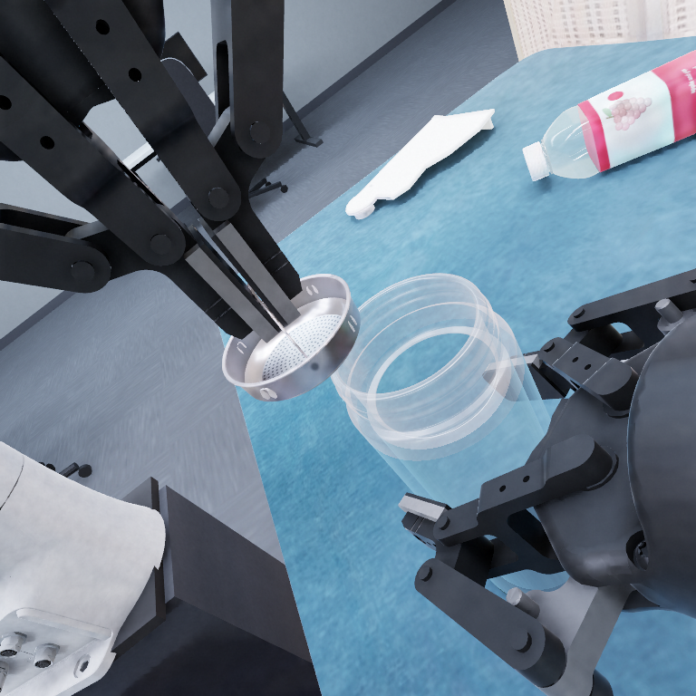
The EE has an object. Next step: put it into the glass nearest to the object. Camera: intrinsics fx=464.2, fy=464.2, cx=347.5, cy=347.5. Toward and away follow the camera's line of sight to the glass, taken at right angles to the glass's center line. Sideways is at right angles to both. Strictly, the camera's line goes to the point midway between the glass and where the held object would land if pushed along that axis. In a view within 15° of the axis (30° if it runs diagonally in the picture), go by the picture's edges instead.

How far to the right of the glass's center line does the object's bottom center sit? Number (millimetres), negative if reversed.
-32
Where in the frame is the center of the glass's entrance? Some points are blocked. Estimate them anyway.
[400, 330]
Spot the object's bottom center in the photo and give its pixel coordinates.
[306, 353]
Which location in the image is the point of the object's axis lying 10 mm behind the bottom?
[290, 334]
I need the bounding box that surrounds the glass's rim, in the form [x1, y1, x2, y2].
[334, 278, 475, 392]
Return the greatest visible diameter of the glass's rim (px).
156 px
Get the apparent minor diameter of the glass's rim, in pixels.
93 px
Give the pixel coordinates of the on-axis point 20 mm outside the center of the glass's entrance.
[374, 290]
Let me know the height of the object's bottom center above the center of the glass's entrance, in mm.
13 mm
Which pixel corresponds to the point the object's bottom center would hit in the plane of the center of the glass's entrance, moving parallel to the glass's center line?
[325, 376]
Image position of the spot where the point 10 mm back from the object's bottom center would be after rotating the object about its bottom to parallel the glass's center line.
[290, 334]
